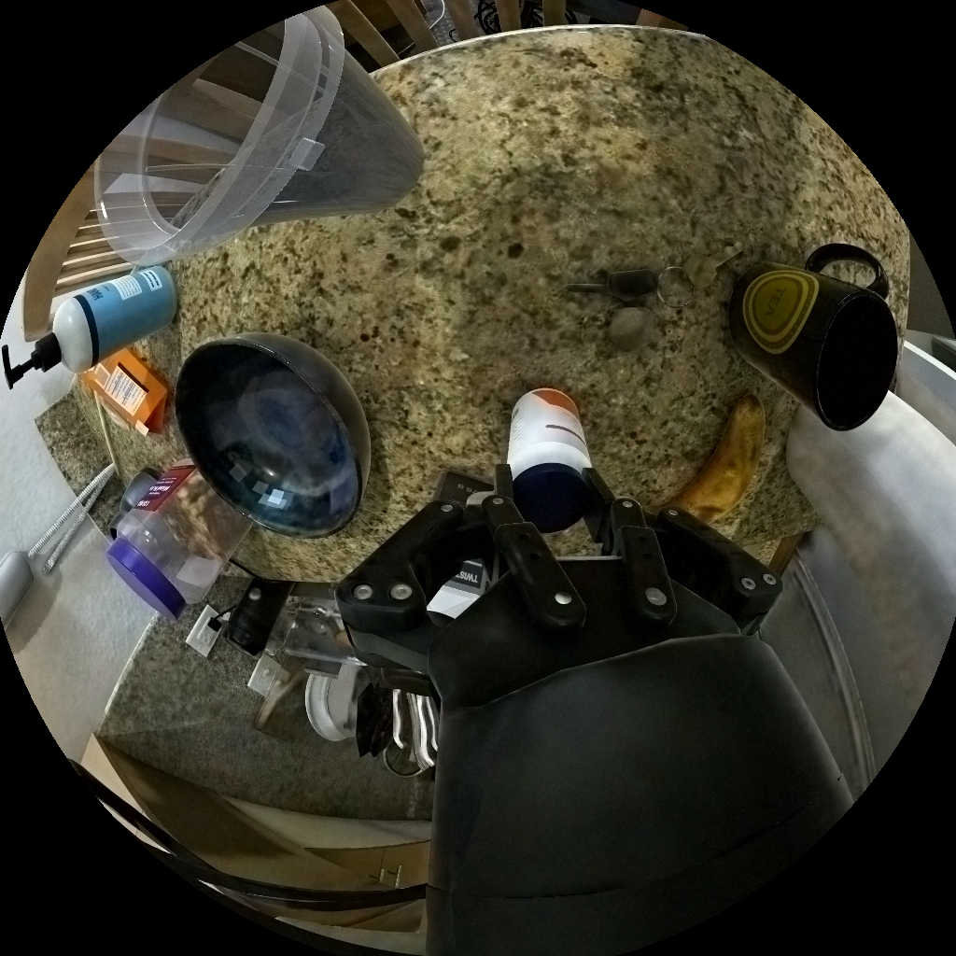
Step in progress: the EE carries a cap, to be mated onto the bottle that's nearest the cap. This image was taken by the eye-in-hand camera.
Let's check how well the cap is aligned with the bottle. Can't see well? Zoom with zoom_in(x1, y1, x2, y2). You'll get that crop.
zoom_in(460, 400, 630, 570)
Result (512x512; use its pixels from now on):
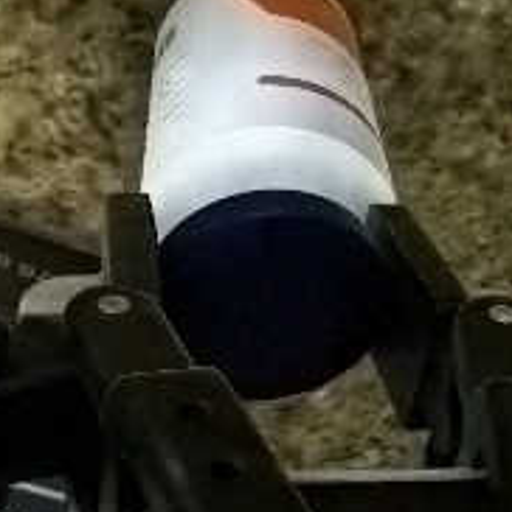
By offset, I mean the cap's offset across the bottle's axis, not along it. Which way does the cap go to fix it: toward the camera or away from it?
Away from the camera, 13 mm.
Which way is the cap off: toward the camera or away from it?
Toward the camera, 13 mm.
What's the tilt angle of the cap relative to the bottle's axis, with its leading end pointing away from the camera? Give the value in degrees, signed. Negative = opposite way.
+1
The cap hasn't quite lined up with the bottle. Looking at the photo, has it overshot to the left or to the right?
It has overshot to the left.
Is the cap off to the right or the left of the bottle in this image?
The left
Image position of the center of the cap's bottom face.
[264, 289]
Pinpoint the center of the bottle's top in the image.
[274, 333]
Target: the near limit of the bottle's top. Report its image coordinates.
[270, 256]
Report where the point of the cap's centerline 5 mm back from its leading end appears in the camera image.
[268, 309]
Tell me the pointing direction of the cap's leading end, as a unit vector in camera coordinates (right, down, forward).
[0.03, -0.59, 0.80]
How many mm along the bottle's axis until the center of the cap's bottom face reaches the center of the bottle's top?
4 mm
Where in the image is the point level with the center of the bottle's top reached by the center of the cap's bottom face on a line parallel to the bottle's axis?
[263, 274]
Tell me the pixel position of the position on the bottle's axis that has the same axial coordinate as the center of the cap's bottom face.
[274, 348]
